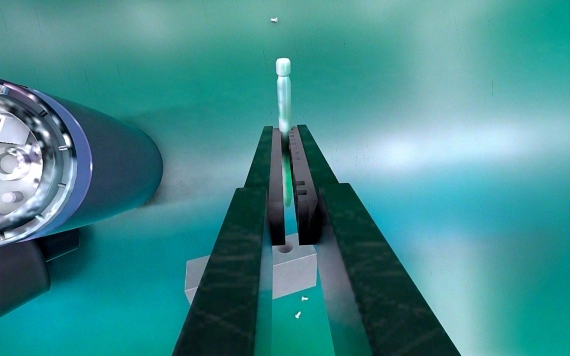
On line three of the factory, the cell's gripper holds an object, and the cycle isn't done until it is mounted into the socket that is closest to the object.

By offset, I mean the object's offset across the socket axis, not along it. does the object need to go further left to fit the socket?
yes

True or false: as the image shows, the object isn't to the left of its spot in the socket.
True

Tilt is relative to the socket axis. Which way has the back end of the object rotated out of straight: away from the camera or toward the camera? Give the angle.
Toward the camera, 8°
